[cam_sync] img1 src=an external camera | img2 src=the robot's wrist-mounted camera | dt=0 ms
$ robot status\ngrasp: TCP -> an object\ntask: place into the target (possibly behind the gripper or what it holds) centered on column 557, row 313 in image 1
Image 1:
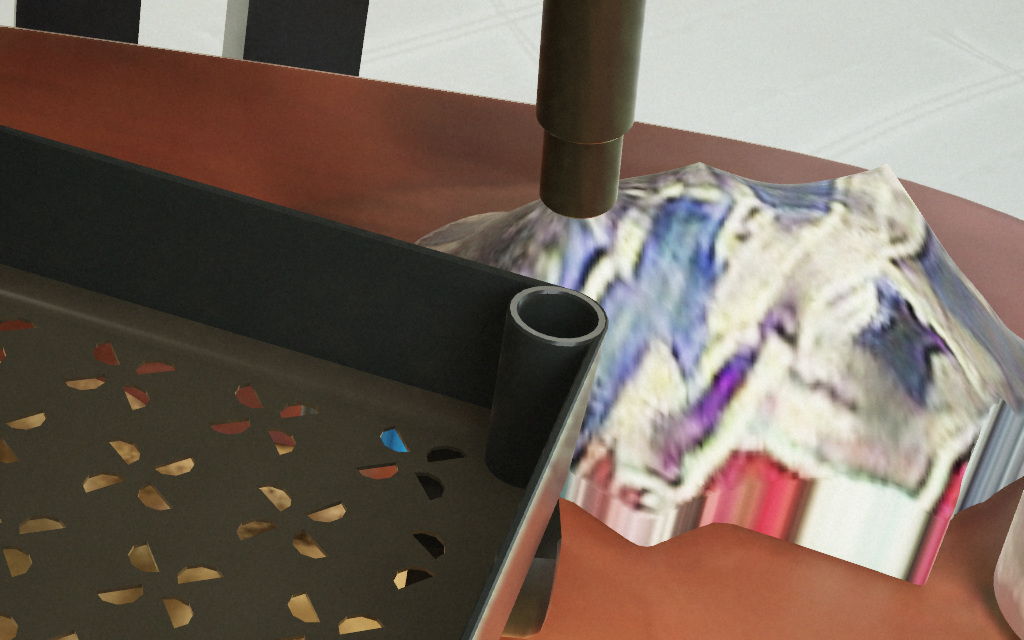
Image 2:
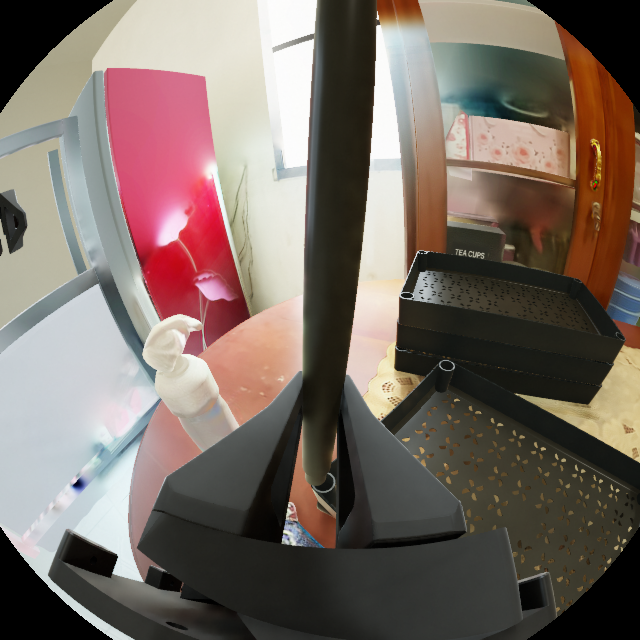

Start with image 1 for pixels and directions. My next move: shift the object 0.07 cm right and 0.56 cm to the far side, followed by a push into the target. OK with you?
No. That move goes the wrong way. Swing the object's back end 6° right and 6° to the far side, pivoting on its leading end. Shift the object 0.07 cm right and 0.56 cm to the near side. Then slide it straight in.
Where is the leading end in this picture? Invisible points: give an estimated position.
(578, 196)
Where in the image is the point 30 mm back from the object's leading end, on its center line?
(590, 52)
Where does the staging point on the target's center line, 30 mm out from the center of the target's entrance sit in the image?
(587, 170)
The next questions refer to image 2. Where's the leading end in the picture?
(315, 477)
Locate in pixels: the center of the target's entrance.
(323, 482)
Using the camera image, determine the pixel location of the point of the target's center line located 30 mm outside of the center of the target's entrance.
(319, 465)
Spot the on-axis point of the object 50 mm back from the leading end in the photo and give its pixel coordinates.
(318, 437)
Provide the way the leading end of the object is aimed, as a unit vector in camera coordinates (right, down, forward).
[-0.05, 0.85, 0.52]
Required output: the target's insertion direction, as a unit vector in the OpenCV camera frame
[0.10, 0.84, 0.53]
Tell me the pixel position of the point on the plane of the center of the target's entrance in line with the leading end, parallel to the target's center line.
(318, 488)
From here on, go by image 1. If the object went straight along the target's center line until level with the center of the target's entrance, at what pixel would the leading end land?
(557, 295)
